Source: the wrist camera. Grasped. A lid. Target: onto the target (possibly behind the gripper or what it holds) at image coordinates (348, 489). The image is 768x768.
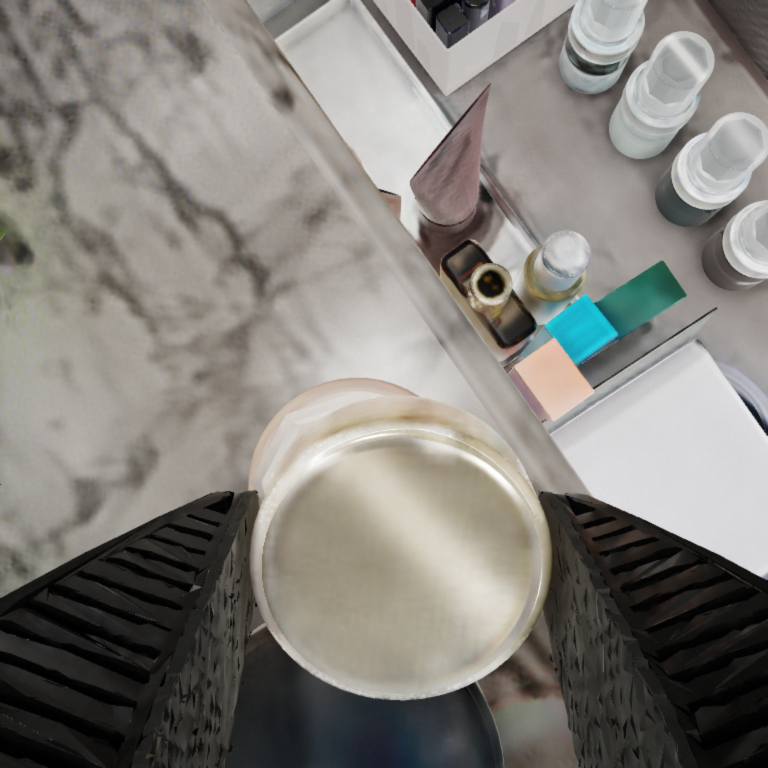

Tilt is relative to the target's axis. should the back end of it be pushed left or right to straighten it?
left

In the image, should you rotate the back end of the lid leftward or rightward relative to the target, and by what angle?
Leftward, 3.5°

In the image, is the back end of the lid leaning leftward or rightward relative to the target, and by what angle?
Rightward, 3.5°

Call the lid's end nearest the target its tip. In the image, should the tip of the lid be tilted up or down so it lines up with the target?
down

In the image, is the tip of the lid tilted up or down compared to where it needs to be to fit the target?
up

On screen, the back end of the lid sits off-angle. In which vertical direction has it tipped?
Down

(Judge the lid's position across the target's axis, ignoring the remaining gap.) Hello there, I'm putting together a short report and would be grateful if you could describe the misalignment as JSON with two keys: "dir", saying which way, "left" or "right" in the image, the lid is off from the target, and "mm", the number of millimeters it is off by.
{"dir": "right", "mm": 8}

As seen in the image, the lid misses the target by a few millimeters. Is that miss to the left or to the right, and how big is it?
To the right, 8 mm

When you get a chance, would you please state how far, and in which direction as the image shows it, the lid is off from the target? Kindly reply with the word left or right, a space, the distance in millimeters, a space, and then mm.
right 8 mm

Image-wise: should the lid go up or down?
Up
